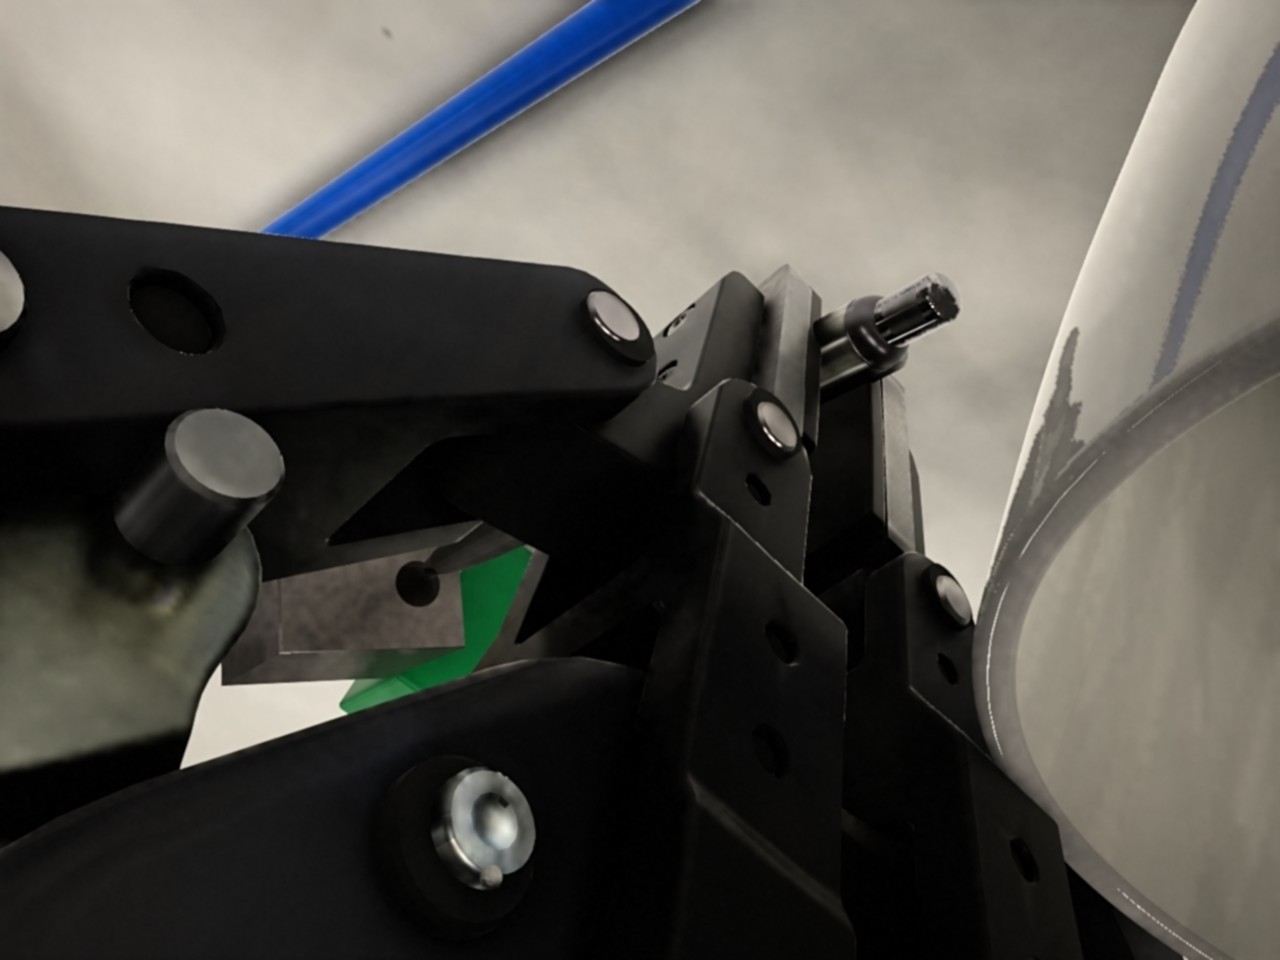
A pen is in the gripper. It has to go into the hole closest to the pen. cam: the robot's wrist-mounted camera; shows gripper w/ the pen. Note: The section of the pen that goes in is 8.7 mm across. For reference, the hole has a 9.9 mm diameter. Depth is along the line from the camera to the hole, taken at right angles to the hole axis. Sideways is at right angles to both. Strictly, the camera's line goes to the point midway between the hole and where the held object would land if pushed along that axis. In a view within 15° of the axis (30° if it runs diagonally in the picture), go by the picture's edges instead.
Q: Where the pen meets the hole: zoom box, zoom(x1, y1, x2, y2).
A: zoom(360, 510, 500, 650)
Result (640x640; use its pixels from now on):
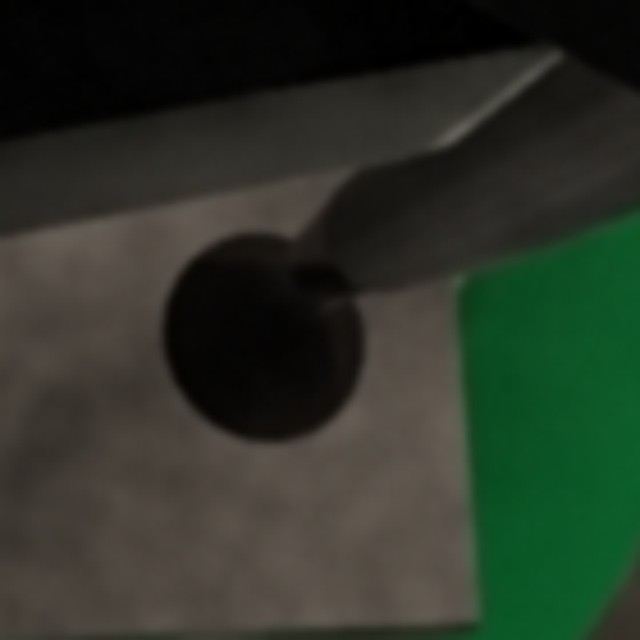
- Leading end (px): (317, 265)
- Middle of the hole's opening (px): (264, 337)
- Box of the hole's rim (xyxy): [161, 232, 365, 443]
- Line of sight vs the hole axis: 26 degrees
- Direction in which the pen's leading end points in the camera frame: [-0.56, 0.28, 0.78]
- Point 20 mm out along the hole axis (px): (451, 235)
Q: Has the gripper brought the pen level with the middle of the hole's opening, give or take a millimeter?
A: No
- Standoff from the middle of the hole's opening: 7 mm
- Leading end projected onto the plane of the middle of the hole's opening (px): (257, 299)
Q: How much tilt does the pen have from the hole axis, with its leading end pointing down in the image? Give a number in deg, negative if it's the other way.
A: -1
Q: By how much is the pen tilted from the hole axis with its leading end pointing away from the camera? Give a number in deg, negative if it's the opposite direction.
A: 1
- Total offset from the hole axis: 2 mm
